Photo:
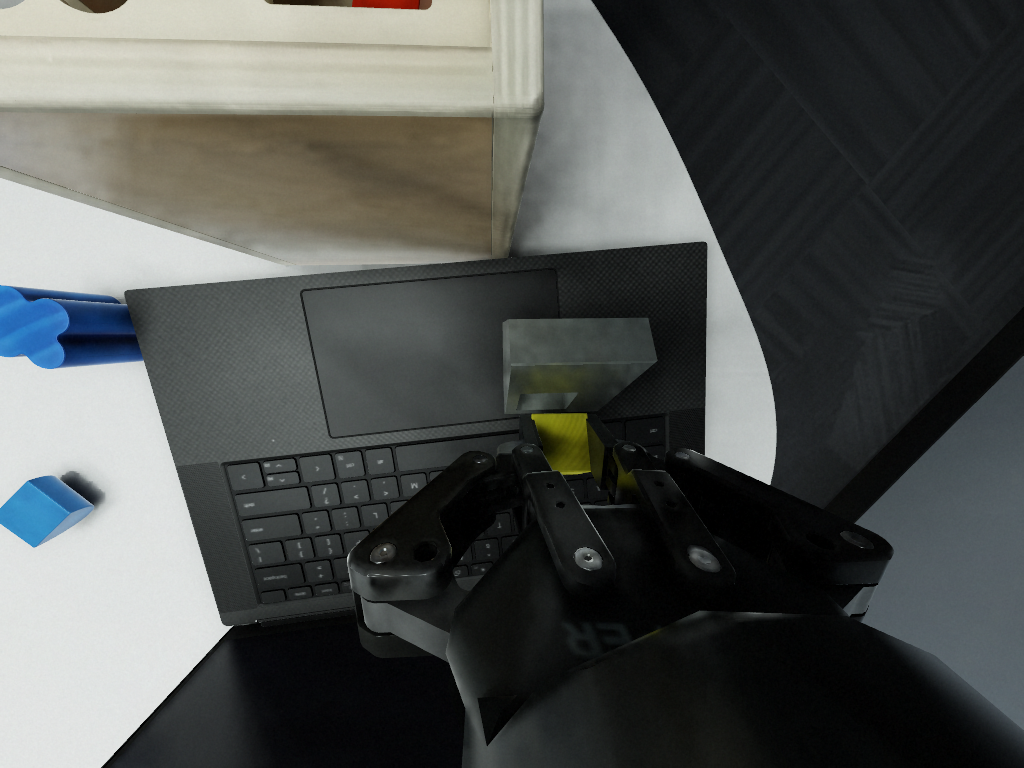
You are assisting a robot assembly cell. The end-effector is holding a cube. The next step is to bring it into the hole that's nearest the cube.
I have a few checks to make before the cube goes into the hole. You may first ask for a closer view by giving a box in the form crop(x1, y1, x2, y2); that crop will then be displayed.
crop(490, 350, 630, 490)
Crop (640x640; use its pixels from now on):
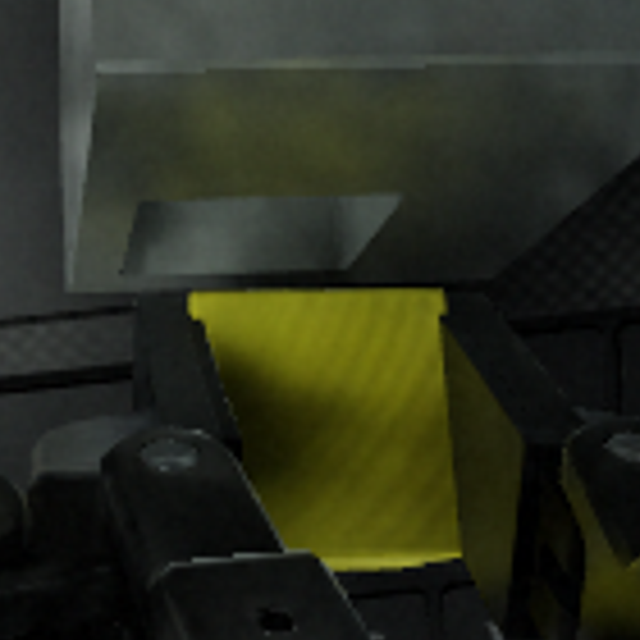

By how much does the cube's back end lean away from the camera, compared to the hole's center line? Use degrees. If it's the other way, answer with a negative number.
1

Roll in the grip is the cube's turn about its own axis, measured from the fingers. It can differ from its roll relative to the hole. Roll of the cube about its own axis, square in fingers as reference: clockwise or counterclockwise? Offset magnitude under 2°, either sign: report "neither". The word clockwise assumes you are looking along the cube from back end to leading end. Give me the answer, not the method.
neither

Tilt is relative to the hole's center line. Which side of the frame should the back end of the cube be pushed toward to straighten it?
Right

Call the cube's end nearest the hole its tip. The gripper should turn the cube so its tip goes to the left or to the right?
So the tip goes to the left.

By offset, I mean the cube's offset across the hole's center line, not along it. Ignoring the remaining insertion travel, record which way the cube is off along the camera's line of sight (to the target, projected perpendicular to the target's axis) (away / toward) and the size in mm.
Away, 5.1 mm

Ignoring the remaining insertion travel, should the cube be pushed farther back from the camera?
No.

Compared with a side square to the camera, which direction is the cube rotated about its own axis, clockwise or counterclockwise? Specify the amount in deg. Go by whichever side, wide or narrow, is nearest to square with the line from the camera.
clockwise, 11°
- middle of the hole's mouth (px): (251, 238)
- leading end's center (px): (294, 316)
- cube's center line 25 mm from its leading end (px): (307, 527)
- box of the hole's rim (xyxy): [119, 193, 407, 276]
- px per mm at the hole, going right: 8.3
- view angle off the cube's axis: 78°
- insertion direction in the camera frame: [-0.05, -0.94, 0.34]
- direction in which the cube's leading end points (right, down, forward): [-0.02, -0.95, 0.31]

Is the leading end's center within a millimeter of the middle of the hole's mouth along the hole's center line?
no
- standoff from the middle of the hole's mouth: 8.8 mm
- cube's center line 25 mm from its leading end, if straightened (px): (314, 527)
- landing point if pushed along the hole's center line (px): (288, 246)
